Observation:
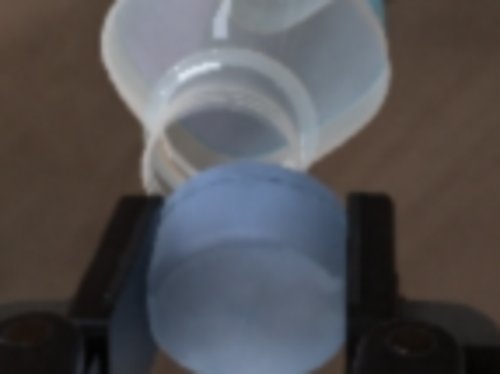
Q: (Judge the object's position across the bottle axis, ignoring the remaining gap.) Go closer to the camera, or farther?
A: Closer.

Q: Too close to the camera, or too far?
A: Too far.

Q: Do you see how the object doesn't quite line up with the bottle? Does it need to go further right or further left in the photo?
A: It needs to go further left.

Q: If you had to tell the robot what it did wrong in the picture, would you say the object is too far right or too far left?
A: I'd say it's too far right.

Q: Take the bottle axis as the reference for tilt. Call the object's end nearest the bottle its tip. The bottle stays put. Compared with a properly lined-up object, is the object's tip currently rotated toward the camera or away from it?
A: The tip is rotated 11° toward the camera.

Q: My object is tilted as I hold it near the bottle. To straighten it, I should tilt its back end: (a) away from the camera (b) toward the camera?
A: b

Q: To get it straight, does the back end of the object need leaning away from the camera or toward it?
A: Toward the camera
